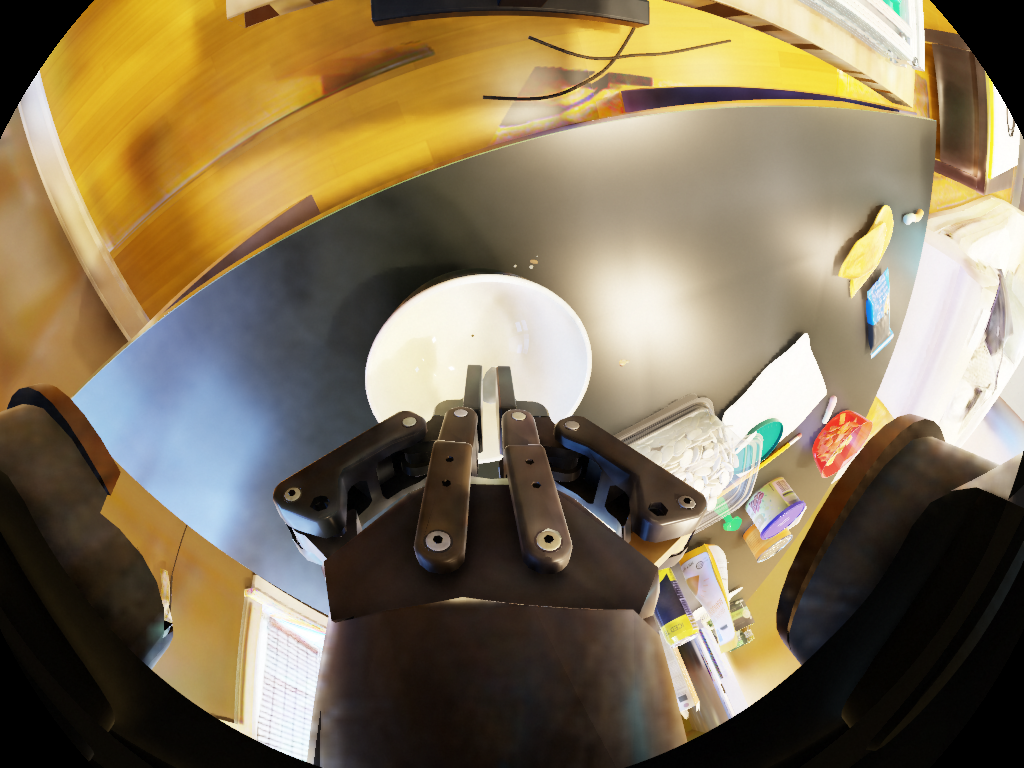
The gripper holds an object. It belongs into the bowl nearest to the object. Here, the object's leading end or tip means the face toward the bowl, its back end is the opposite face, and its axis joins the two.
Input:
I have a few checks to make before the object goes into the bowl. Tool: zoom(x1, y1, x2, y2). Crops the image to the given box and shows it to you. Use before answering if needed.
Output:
zoom(270, 150, 690, 570)
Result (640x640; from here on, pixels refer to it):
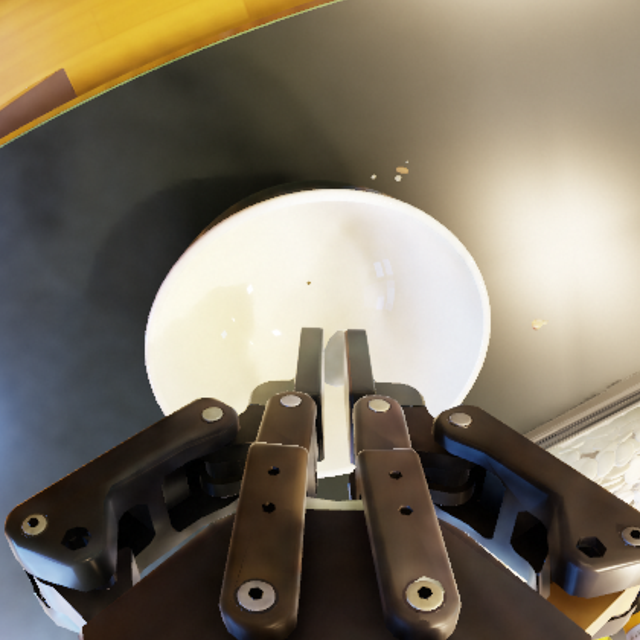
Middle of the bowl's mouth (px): [324, 360]
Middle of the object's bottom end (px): [339, 356]
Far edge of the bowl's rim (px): [354, 467]
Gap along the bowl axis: 8.1 mm
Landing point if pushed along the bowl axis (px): [334, 340]
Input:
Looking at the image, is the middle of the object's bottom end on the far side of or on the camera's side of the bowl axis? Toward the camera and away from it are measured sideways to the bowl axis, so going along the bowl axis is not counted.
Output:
Camera's side
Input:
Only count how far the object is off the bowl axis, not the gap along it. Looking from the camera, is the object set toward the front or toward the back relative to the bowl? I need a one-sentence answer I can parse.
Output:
It is set toward the front.
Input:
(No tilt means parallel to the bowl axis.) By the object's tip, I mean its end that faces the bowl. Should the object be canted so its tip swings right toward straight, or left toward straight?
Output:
Left
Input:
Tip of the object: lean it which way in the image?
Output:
Left
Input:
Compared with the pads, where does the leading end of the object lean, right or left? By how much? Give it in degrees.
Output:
Unclear from this view: probably between 37.0° left and 4.0° right. I'd look again from closer, or from another side.
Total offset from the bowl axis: 8.1 mm
